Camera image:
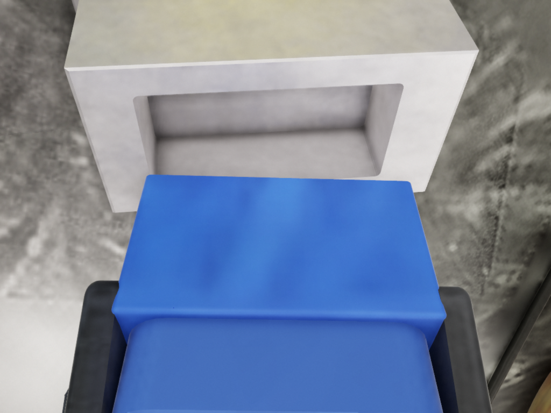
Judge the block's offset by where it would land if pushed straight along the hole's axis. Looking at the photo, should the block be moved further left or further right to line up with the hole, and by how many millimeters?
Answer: Further right, 1.3 mm
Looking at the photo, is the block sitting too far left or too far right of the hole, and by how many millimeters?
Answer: Too far left, 1.3 mm
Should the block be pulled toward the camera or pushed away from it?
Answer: pulled
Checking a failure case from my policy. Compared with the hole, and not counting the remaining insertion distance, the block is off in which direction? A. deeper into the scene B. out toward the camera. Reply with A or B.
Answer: A
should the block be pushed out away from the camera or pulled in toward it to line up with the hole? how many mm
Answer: pulled in toward the camera, 10.9 mm
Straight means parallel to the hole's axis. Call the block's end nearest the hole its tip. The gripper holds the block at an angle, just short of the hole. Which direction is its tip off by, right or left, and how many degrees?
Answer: Right, 5.6 degrees
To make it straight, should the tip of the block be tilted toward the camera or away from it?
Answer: The tip should be tilted 7.1° toward the camera.
